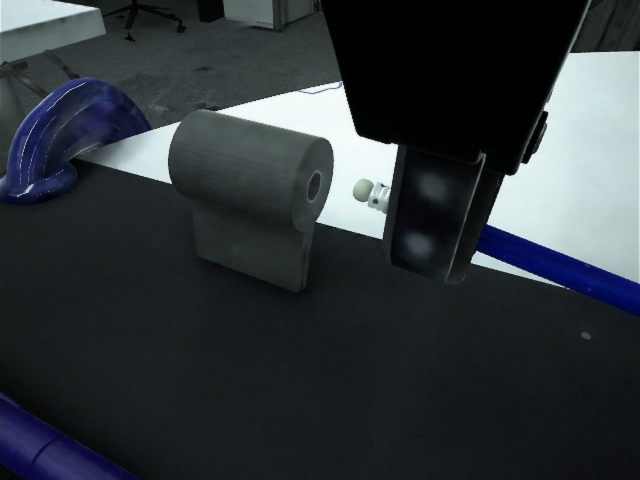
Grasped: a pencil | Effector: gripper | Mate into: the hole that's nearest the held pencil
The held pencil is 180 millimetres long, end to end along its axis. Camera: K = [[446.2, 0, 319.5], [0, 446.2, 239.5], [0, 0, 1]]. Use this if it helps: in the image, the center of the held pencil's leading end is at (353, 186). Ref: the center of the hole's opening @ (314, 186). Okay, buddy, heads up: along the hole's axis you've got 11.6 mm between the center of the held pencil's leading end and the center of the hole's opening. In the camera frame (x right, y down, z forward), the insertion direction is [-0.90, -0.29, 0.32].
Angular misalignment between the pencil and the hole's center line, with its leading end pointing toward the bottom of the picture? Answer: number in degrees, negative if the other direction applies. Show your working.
Leading end at (353, 186)
50 mm back along its center line: (544, 262)
If it were straight, that would be at (555, 240)
The difference has a component of 23.9 px toward the bottom of the picture
At about 4.31 px/mm, that's 23.9 / 4.31 = 5.5 mm
Its back end leans asin(5.5 / 50) = 6° that way, so its leading end points toward the top of the picture
So: -6
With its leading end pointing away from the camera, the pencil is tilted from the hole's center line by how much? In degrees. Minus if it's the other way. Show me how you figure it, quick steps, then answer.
Leading end at (353, 186)
50 mm back along its center line: (544, 262)
If it were straight, that would be at (555, 240)
The difference has a component of 1.7 px further from the camera
At about 0.65 px/mm, that's 1.7 / 0.65 = 2.6 mm
Its back end leans asin(2.6 / 50) = 3° that way, so its leading end points nearer to the camera
So: -3
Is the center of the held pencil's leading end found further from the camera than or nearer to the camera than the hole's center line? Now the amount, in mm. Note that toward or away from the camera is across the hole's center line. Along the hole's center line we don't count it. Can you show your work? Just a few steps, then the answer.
Leading end at (353, 186), hole at (314, 186)
Gap along the axis ≈ 11.6 mm
Pushed straight in, it lands at (314, 176)
Its miss has a component of 2.3 px nearer to the camera
Scale that way ≈ 1.32 px/mm
Offset = 2.3 / 1.32 = 1.7 mm
So: nearer, 1.7 mm
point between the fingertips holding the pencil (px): (427, 253)
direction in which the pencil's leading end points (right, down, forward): [-0.88, -0.39, 0.25]
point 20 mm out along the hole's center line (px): (382, 205)
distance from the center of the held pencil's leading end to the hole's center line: 3.3 mm
